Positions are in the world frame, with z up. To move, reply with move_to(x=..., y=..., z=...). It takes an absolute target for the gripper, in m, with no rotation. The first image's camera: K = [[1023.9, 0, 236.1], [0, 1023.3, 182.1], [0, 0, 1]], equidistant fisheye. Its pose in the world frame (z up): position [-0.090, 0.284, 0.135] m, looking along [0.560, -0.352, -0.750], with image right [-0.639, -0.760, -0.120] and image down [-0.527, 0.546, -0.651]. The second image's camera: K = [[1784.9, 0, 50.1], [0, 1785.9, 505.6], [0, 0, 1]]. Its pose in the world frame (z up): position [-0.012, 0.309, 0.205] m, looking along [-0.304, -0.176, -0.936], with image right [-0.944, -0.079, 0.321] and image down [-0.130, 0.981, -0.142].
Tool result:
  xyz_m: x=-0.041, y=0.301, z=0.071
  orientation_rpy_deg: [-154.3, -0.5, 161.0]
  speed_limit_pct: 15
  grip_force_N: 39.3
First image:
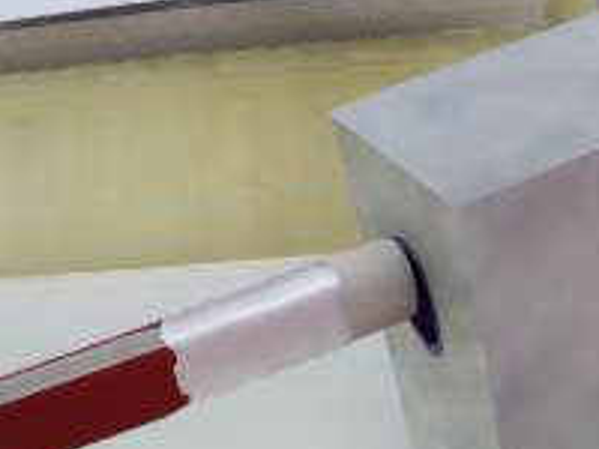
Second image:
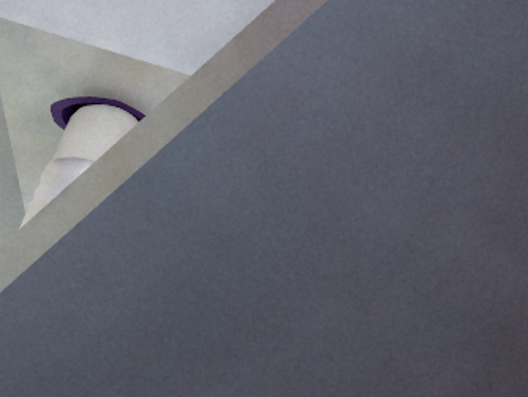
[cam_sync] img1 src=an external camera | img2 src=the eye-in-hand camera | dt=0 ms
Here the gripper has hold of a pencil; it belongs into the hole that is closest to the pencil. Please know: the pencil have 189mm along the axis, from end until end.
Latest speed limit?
15%

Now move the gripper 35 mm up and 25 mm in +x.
move_to(x=-0.016, y=0.301, z=0.106)

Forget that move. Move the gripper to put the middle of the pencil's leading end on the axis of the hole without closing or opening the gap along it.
move_to(x=-0.041, y=0.301, z=0.068)
